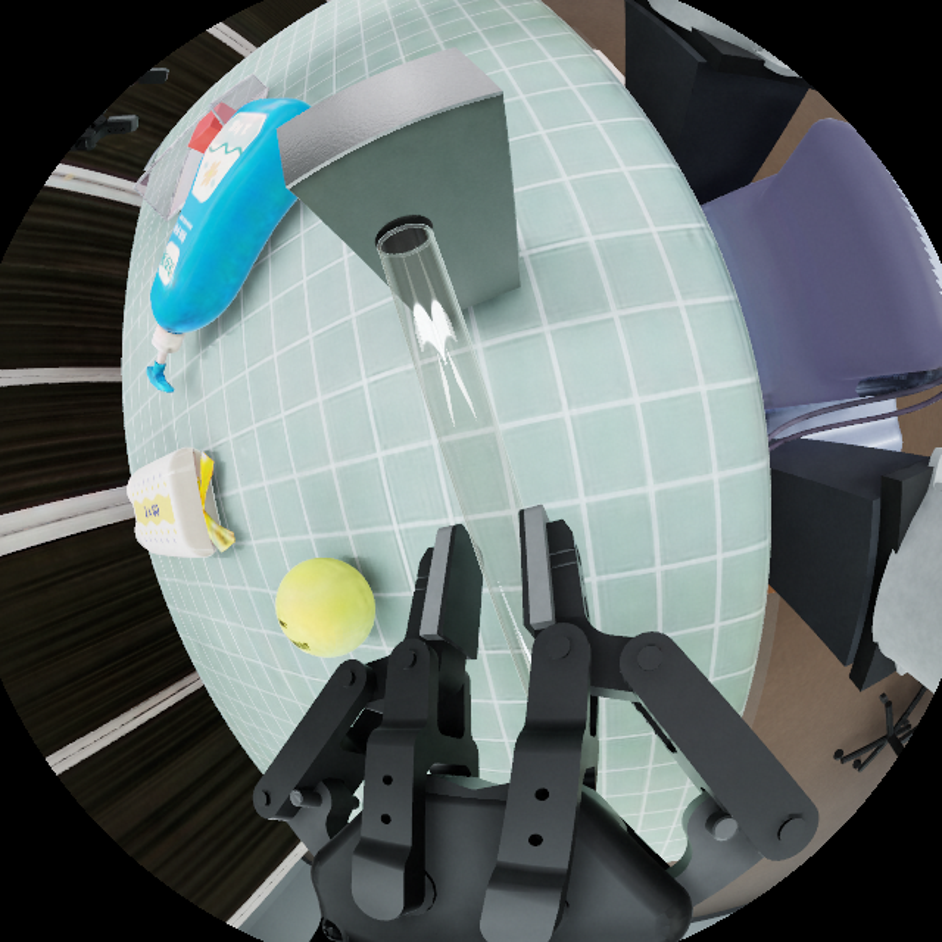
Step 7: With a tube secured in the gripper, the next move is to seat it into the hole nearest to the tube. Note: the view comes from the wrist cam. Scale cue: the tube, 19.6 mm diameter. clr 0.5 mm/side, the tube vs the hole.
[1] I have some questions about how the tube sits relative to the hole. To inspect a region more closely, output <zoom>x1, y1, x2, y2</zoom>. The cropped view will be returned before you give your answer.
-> <zoom>290, 180, 570, 460</zoom>
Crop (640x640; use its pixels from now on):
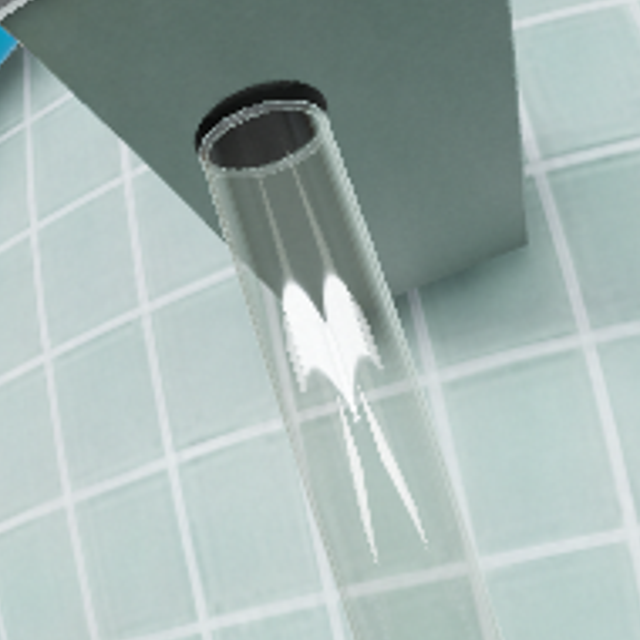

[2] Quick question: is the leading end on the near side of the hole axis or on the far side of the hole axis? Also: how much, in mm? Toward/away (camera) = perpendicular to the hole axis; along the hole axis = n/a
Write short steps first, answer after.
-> Leading end at (263, 137), hole at (261, 127)
Gap along the axis ≈ 3.3 mm
Pushed straight in, it lands at (257, 122)
Its miss has a component of 6.1 px to the near side
Scale that way ≈ 3.85 px/mm
Offset = 6.1 / 3.85 = 1.6 mm
Final answer: 1.6 mm to the near side

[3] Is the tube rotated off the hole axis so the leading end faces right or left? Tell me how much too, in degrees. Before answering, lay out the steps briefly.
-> Leading end at (263, 137)
50 mm back along its center line: (365, 445)
If it were straight, that would be at (383, 431)
The difference has a component of 22.0 px left
At about 7.7 px/mm, that's 22.0 / 7.7 = 2.9 mm
Its rear end leans asin(2.9 / 50) = 3° that way, so its leading end points right
Final answer: 3° right

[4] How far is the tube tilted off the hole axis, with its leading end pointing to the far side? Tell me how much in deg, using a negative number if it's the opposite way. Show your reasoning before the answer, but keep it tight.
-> Leading end at (263, 137)
50 mm back along its center line: (365, 445)
If it were straight, that would be at (383, 431)
The difference has a component of 8.5 px to the far side
At about 1.87 px/mm, that's 8.5 / 1.87 = 4.5 mm
Its rear end leans asin(4.5 / 50) = 5° that way, so its leading end points to the near side
Final answer: -5
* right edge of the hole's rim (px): (327, 102)
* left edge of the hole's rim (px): (197, 154)
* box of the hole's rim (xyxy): [194, 80, 327, 169]
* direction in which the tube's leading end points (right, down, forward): [-0.31, -0.94, -0.12]
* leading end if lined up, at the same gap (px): (268, 142)
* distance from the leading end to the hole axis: 1.6 mm
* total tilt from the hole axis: 6°
